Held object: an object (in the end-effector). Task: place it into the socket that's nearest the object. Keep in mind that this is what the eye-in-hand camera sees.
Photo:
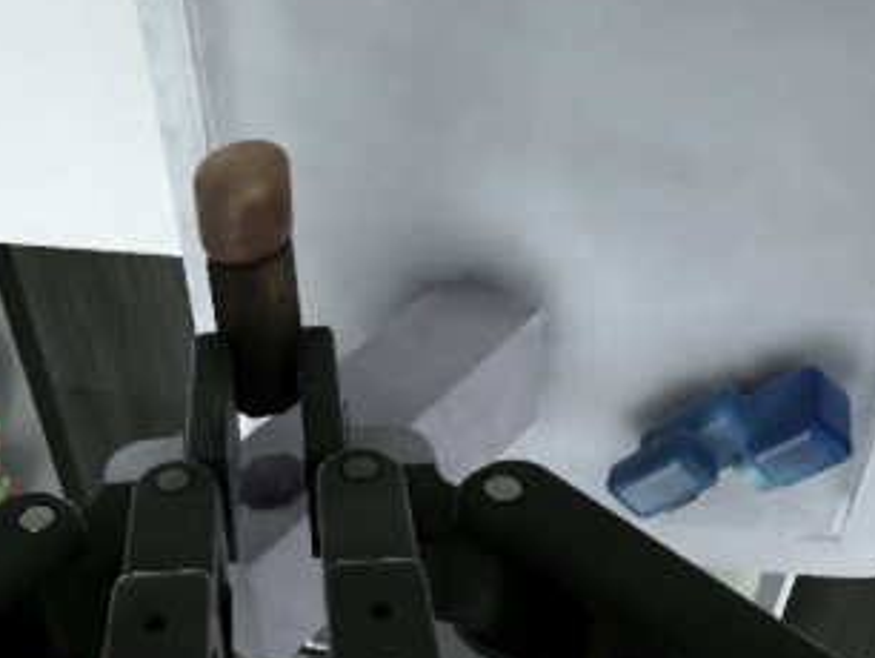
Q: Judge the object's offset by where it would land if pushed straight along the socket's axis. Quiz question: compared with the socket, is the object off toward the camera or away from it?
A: Toward it
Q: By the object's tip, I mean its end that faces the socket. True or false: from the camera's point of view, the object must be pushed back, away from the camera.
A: True
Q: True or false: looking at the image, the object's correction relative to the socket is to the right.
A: False
